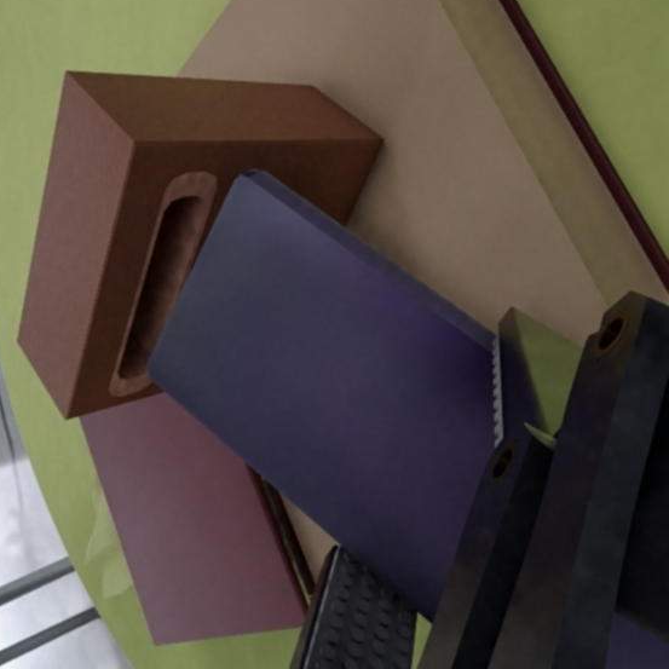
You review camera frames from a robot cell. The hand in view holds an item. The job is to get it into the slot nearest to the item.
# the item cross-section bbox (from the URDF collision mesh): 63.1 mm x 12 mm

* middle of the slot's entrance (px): [159, 294]
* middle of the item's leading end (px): [194, 272]
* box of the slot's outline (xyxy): [114, 194, 210, 382]
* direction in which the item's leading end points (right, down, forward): [-0.76, -0.58, 0.29]
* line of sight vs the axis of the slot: 52 degrees
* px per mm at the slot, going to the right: 3.7
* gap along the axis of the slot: 15 mm
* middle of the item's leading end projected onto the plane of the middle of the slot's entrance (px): [164, 237]
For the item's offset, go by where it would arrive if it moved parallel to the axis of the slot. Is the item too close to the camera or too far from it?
Too close
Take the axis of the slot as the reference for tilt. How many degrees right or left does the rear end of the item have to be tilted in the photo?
10° left.
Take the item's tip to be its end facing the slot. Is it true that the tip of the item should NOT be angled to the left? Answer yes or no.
yes
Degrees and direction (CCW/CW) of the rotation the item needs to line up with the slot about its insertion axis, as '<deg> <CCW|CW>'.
8 CCW
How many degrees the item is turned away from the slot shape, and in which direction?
8° clockwise
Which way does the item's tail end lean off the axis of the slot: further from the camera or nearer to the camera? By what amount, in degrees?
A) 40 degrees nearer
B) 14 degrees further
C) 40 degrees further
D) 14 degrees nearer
B
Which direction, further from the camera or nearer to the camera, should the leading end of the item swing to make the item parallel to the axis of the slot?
further
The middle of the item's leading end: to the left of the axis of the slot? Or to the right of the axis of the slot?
right
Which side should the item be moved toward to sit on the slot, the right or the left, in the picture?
left
